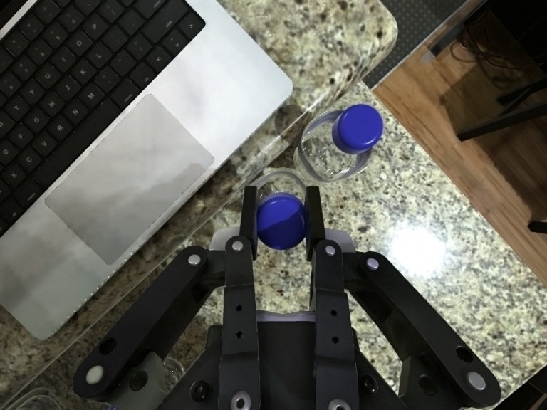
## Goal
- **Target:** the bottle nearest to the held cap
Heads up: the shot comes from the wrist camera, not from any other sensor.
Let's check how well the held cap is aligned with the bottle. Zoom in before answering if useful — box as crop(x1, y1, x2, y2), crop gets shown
crop(240, 170, 340, 270)
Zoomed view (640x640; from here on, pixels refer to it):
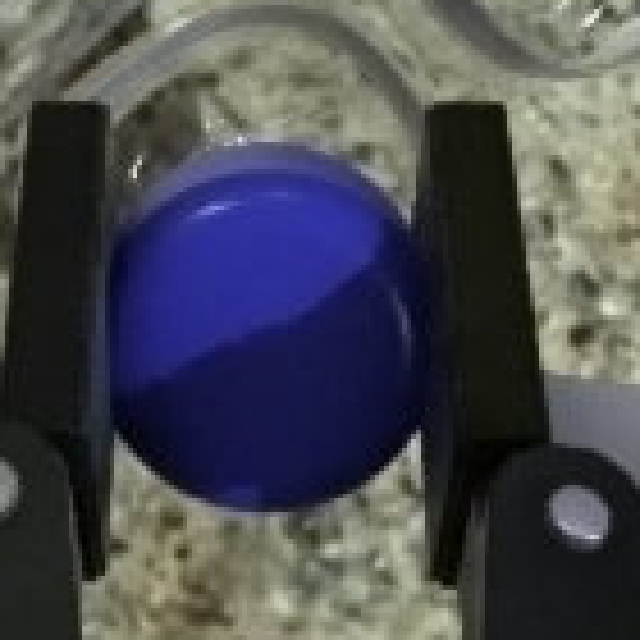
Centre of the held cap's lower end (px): (264, 302)
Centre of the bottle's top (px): (264, 248)
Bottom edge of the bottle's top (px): (264, 365)
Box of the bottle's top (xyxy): [148, 132, 380, 363]
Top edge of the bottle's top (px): (264, 129)
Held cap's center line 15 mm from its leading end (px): (265, 341)
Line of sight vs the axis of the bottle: 3°
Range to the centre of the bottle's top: 18.3 cm
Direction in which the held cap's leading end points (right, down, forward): [0.02, -0.18, 0.98]
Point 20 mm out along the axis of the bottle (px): (267, 259)
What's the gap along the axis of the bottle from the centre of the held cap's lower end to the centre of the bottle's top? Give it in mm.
Hard to tell when looking along the axis: roughly 16 to 35 mm. A look from the side would settle it.
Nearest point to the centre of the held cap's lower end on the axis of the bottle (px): (268, 260)
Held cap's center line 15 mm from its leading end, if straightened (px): (267, 318)
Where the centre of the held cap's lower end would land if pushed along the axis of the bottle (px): (261, 285)
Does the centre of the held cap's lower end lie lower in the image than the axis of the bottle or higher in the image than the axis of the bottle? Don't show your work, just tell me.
Lower
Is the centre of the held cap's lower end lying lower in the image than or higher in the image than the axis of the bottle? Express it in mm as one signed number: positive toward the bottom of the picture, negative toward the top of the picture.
4.1
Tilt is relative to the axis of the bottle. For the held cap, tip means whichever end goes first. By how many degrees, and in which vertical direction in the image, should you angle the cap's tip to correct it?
8° down
